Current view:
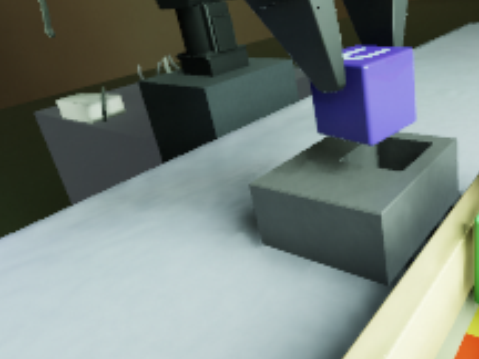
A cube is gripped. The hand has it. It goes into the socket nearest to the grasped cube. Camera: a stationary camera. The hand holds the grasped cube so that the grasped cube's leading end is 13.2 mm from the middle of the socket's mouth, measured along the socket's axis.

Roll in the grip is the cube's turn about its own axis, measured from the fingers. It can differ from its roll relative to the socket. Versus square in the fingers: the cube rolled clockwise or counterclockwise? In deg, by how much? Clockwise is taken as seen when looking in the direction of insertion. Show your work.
Across its lower end, its midline runs from (340, 122) to (396, 133)
Square in the fingers, that would run from (340, 122) to (397, 133)
So it's rolled about 1° clockwise
So: clockwise, 1°
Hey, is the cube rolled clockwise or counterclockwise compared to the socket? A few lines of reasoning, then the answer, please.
Across its lower end, its midline runs from (340, 122) to (396, 133)
Matched to the socket, that would run from (337, 124) to (399, 131)
So it's rolled about 9° clockwise
So: clockwise
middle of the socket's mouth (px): (386, 151)
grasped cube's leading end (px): (367, 127)
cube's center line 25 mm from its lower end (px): (360, 65)
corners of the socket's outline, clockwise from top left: (337, 161), (373, 135), (434, 142), (402, 172)
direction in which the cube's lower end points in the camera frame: [0.11, 0.91, 0.40]
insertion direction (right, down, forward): [0.11, 0.91, 0.40]
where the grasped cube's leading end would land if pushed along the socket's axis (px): (370, 158)
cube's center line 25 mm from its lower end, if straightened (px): (360, 65)
